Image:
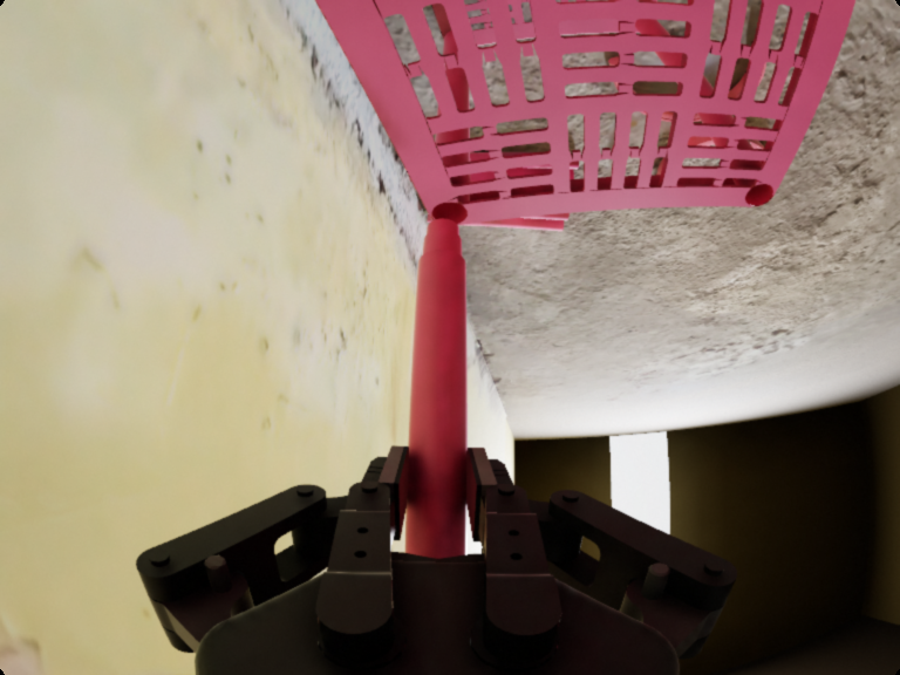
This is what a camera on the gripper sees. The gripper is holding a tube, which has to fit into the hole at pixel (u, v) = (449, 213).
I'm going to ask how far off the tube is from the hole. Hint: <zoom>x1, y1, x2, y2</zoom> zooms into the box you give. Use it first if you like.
<zoom>370, 130, 600, 360</zoom>
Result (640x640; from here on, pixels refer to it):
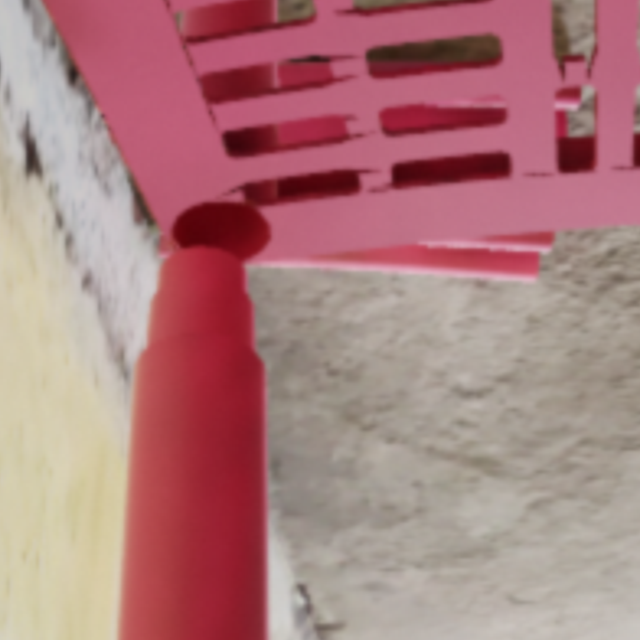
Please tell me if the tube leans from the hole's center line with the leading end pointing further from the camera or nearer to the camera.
further
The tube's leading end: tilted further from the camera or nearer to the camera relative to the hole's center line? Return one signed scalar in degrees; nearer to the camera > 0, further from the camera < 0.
-5
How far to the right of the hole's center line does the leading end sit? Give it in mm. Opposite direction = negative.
-3.6
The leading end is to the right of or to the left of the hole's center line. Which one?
left
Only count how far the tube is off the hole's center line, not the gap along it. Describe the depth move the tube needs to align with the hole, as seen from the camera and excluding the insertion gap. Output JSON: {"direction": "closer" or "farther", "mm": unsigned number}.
{"direction": "farther", "mm": 9.5}
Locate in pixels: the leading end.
[202, 277]
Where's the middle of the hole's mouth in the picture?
[221, 232]
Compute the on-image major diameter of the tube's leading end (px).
90 px
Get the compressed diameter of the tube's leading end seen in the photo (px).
60 px
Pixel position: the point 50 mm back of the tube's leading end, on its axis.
[196, 491]
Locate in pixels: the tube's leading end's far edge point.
[201, 306]
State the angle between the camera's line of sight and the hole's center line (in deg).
50°
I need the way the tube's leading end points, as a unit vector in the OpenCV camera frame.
[0.01, -0.90, 0.44]
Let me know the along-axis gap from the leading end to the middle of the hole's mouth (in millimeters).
19.8 mm
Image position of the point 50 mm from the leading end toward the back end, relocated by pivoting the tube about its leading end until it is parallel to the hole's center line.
[192, 503]
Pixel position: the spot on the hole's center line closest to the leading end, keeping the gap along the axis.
[219, 305]
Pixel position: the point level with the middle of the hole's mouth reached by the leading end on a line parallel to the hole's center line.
[205, 203]
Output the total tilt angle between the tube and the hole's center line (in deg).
5°
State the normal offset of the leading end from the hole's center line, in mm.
10.1 mm
